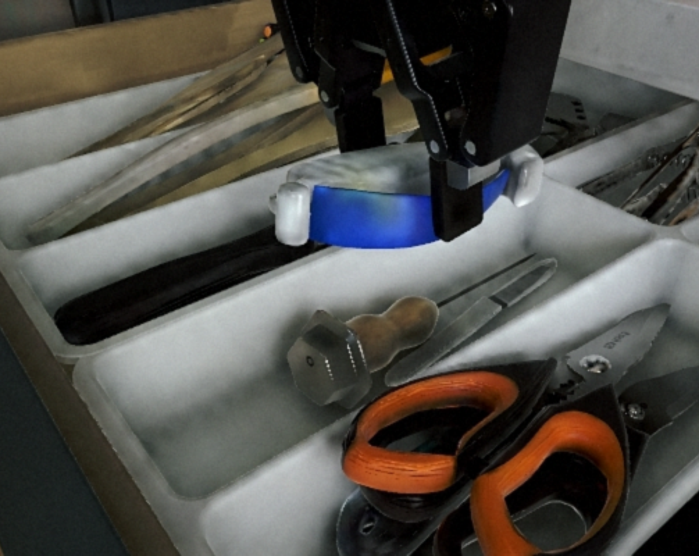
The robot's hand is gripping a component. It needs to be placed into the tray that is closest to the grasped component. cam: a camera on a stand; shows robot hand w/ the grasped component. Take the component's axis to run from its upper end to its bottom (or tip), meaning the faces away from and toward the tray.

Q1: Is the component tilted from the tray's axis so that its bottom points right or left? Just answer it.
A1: left

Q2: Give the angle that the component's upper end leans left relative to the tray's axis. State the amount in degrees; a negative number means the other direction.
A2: -5

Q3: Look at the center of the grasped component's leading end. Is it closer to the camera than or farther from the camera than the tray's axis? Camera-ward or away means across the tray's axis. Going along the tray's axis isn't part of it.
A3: farther

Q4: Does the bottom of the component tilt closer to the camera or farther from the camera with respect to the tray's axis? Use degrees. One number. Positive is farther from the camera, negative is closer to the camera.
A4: -5

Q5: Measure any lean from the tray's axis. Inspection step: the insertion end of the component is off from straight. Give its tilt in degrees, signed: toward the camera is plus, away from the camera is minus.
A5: 5°

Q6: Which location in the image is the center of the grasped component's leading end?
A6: (416, 211)

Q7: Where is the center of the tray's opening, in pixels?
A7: (411, 288)

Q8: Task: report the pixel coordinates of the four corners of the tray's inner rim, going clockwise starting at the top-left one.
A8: (82, 361), (530, 171), (663, 231), (183, 511)

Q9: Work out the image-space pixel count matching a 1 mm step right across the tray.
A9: 2.2

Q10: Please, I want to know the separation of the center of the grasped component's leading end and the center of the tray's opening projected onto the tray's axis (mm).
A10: 34.7

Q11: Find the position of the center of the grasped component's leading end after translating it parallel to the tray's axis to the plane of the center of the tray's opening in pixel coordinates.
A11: (414, 275)

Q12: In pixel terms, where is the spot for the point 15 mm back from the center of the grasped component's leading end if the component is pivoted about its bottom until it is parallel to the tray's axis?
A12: (417, 181)
